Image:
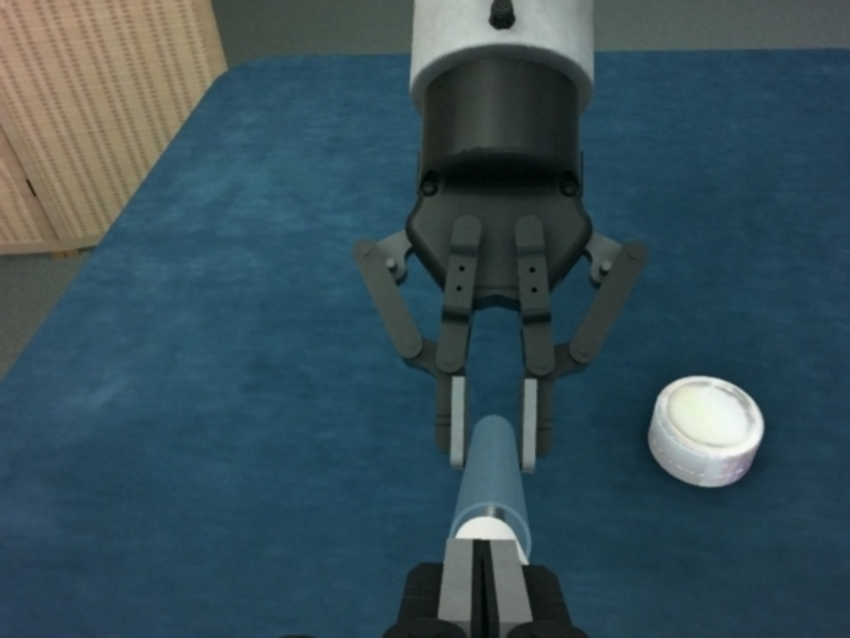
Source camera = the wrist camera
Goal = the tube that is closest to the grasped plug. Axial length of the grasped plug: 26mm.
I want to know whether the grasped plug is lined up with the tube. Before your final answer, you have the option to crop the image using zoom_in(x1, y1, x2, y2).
zoom_in(400, 448, 590, 638)
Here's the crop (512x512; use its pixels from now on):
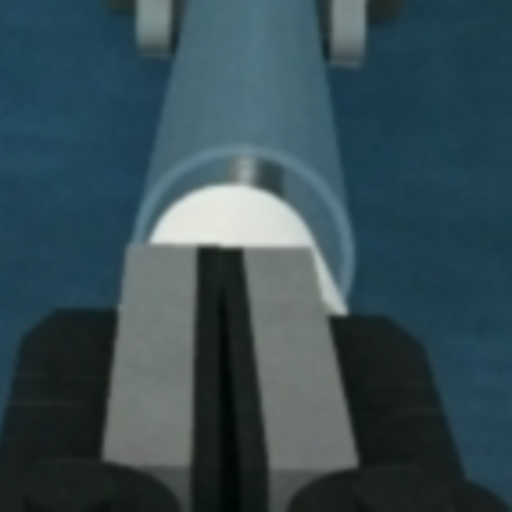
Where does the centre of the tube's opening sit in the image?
[242, 257]
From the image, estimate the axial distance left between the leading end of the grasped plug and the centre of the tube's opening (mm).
14.4 mm
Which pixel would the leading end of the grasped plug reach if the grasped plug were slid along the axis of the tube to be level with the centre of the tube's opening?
[233, 223]
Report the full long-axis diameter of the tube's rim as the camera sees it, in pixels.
200 px
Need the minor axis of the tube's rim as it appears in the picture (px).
193 px
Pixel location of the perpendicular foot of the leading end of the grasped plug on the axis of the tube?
[242, 303]
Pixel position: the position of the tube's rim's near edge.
[245, 157]
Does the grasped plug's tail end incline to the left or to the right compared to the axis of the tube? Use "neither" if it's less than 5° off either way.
neither
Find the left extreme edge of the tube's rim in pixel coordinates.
[144, 252]
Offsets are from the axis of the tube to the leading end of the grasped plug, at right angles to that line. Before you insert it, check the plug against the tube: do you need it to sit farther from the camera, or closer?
Farther
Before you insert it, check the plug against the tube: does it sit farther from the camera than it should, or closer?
Closer
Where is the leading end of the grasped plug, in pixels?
[232, 267]
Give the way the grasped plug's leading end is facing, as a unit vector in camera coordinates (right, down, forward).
[0.08, -0.07, 0.99]
